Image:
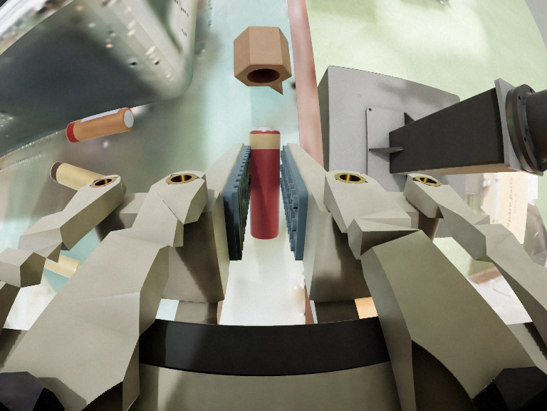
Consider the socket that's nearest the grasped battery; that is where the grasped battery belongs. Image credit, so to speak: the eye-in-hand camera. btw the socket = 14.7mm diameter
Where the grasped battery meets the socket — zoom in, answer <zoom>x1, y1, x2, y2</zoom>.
<zoom>170, 10, 400, 240</zoom>
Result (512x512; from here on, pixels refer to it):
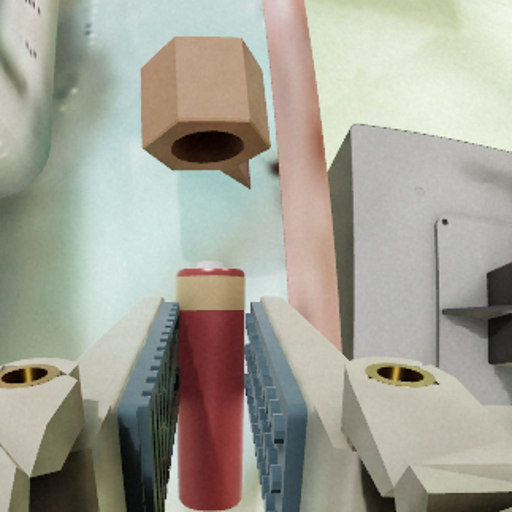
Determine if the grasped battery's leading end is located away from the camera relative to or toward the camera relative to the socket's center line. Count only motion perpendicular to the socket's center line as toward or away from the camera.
away
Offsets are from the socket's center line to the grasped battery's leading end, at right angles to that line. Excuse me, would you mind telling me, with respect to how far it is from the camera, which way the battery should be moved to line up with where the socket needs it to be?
Nearer the camera
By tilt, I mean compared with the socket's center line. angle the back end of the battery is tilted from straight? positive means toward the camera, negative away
-10°
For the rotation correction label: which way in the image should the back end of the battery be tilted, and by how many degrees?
Right, 4°
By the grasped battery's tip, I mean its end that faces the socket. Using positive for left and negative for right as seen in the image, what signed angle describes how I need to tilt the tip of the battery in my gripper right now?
4°
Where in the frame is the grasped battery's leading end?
(210, 262)
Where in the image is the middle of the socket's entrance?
(207, 147)
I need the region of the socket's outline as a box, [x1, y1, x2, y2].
[170, 130, 244, 163]
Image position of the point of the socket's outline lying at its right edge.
(244, 145)
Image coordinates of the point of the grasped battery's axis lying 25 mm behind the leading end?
(210, 386)
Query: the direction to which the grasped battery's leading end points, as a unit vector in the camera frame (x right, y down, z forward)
[0.00, -0.97, -0.24]
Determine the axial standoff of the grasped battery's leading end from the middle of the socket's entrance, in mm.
23.7 mm
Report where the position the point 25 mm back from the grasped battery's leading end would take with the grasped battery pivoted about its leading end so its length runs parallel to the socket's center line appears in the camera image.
(218, 387)
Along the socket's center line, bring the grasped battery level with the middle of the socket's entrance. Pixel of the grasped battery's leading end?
(203, 156)
